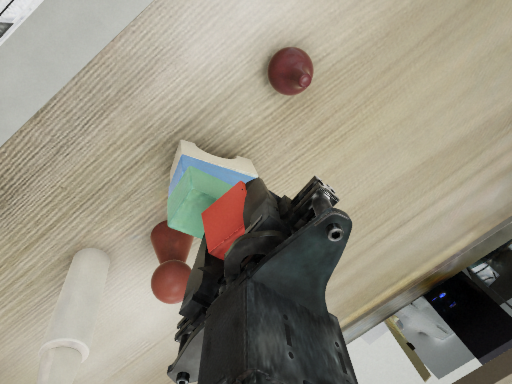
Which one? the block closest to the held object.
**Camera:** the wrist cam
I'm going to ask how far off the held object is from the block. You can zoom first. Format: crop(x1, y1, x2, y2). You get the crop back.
crop(130, 110, 370, 350)
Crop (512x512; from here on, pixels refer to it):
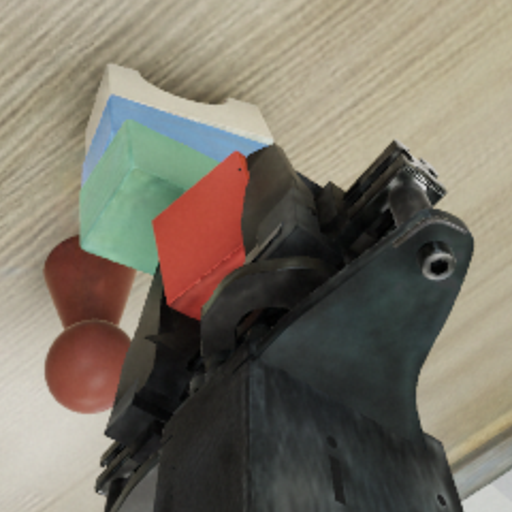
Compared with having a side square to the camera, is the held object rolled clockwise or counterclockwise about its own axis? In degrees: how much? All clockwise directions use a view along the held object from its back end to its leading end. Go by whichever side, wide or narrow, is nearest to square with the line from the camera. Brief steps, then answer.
Across its leading end, its midline runs from x=192, y=245 to x=271, y=174
Square to the camera, that would run from x=177, y=228 to x=284, y=193
So it's rolled about 30° counterclockwise
Final answer: counterclockwise, 30 degrees
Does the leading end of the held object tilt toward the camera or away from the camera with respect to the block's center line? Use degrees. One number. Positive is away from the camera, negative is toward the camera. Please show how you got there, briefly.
If it were straight, the held object would be seen about 35° from end-on
It's seen about 42° from end-on
Its back end leans 42 - 35 = 7° away from the camera, so its leading end points toward the camera
Final answer: -7
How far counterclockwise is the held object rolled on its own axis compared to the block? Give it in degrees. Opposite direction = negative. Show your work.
Across its leading end, its midline runs from x=192, y=245 to x=271, y=174
Matched to the block, that would run from x=200, y=249 to x=263, y=170
So it's rolled about 11° clockwise
Final answer: -11
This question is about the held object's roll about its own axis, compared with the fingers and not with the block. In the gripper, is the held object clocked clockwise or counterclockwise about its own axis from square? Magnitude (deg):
clockwise, 9 degrees
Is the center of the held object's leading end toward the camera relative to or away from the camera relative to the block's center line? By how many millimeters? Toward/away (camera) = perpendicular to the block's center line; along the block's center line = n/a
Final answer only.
toward, 12.5 mm
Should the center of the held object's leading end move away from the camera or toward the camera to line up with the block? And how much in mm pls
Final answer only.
away, 12.5 mm
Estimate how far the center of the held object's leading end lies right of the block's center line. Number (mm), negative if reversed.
+11.1
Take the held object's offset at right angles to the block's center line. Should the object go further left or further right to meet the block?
left
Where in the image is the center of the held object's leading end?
x=230, y=210
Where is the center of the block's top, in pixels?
x=198, y=247
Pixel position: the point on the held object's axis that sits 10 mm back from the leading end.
x=239, y=236
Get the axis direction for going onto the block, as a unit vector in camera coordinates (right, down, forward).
[-0.22, -0.50, 0.84]
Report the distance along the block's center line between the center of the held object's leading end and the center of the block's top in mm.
5.2 mm
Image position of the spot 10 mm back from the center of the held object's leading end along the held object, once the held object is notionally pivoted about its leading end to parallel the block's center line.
x=238, y=232
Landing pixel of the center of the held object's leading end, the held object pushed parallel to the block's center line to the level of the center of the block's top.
x=227, y=200
